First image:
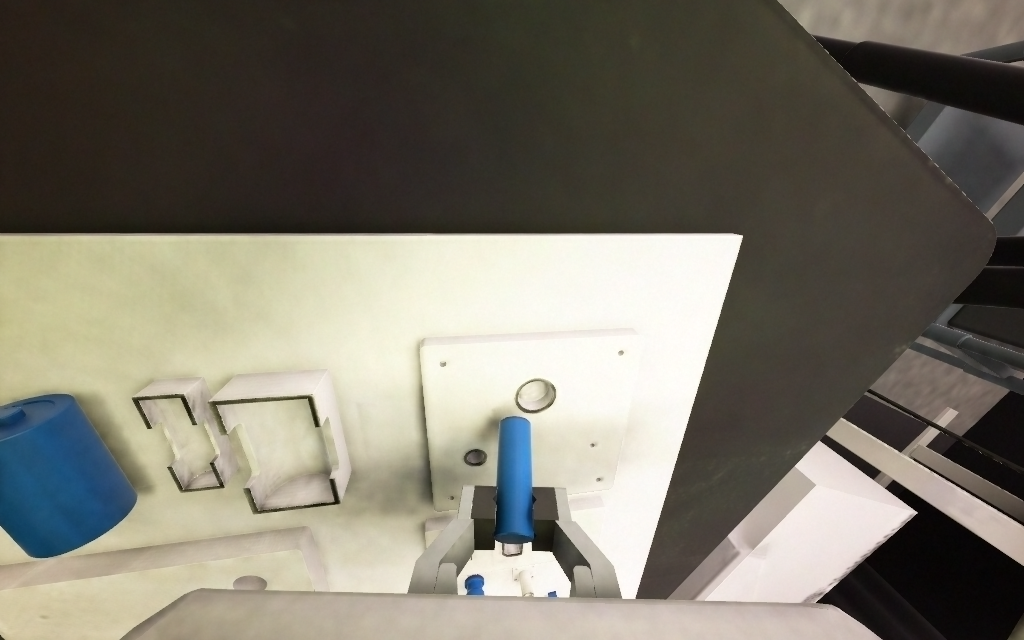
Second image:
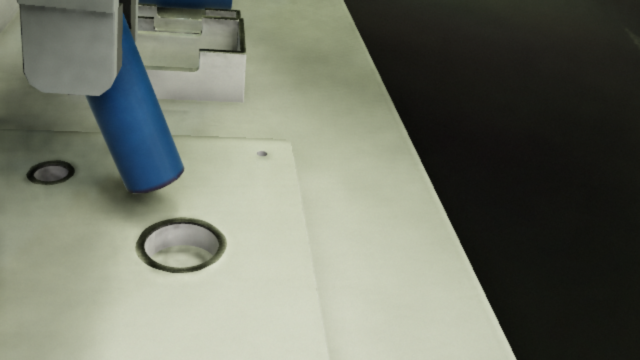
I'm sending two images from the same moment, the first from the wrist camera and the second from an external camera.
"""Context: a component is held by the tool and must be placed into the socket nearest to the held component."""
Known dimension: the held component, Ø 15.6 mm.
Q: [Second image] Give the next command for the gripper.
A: Tilt the component's rear end 20° right and 11° closer to the camera, pivoting on its leading end. Move the component 6.2 mm right and 13.1 mm closer to the camera. Then guide it straight in.
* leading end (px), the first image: (514, 423)
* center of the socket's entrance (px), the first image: (535, 396)
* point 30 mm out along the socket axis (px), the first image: (551, 437)
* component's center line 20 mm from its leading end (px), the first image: (514, 464)
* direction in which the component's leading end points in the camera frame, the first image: [0.02, -0.69, 0.72]
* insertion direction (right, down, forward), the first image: [-0.17, -0.40, 0.90]
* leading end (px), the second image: (156, 179)
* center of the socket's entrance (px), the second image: (181, 243)
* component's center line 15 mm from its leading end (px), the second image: (134, 127)
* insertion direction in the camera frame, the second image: [-0.11, 0.84, 0.54]
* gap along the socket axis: 11.0 mm
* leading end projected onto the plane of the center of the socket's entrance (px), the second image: (157, 213)
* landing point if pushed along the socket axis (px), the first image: (511, 409)
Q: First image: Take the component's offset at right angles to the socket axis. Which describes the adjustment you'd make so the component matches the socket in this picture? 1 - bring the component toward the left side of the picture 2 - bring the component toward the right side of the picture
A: 2
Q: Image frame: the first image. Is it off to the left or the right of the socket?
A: left
